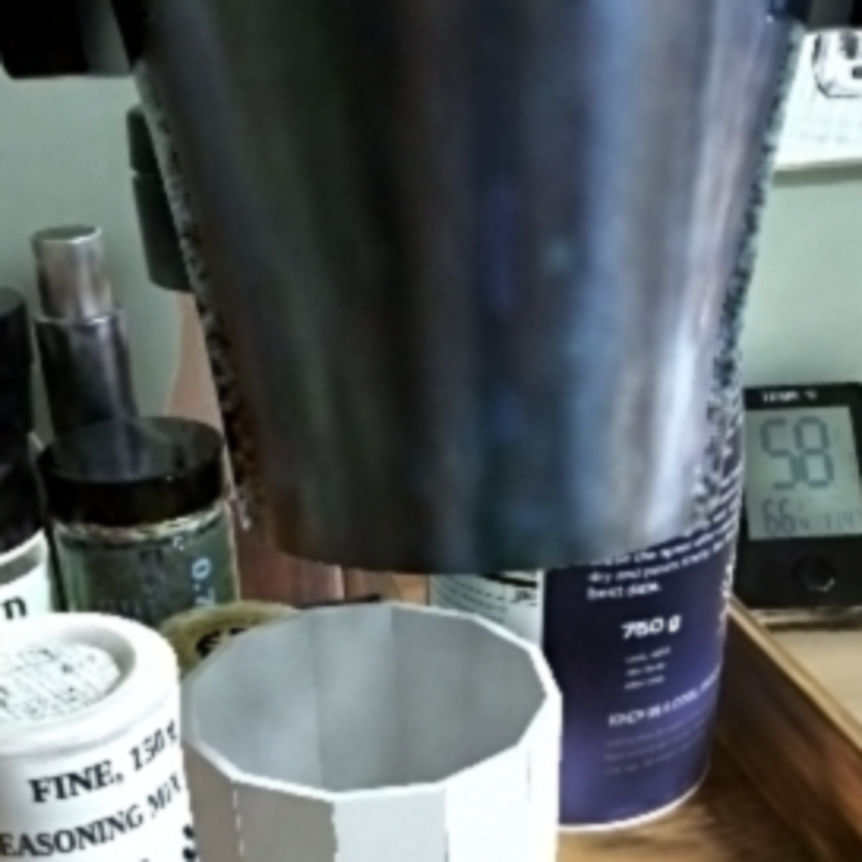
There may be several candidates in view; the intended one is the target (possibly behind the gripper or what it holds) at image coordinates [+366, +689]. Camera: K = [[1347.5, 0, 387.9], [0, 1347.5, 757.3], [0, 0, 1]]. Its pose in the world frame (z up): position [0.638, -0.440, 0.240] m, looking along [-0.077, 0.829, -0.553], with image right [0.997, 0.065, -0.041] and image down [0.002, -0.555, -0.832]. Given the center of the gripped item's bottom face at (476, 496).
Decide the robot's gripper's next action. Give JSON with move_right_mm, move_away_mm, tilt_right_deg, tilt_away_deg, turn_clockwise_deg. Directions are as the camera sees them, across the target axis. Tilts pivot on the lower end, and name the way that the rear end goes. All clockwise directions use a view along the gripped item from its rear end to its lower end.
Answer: {"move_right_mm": -12.1, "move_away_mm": -1.1, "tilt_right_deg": 1, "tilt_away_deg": -6, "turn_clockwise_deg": 0}

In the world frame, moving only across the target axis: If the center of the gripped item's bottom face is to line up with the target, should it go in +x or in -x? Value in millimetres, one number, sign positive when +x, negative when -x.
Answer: -12.0

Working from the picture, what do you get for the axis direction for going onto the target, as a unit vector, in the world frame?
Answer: [0.00, 0.00, -1.00]

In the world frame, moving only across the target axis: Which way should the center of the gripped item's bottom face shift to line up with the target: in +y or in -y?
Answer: -y

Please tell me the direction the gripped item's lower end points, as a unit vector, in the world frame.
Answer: [0.02, -0.11, -0.99]

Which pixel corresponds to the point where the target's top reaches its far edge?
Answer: (369, 601)

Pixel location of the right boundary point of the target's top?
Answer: (558, 683)

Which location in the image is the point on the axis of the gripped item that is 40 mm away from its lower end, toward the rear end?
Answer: (463, 46)

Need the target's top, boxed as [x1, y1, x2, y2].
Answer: [177, 602, 556, 799]

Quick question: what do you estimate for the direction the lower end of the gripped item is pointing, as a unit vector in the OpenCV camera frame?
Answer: [0.06, 0.89, 0.46]

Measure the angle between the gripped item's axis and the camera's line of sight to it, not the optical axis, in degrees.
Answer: 74 deg

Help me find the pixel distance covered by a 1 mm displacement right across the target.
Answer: 9.2

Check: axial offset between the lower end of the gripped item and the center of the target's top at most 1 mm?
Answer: No

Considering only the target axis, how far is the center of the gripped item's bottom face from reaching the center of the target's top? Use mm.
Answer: 21.4 mm

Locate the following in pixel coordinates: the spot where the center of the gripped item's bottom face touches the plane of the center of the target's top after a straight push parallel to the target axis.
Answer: (477, 680)

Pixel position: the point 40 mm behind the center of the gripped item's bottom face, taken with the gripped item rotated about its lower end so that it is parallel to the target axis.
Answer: (474, 48)

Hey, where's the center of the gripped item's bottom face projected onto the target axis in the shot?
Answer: (355, 505)
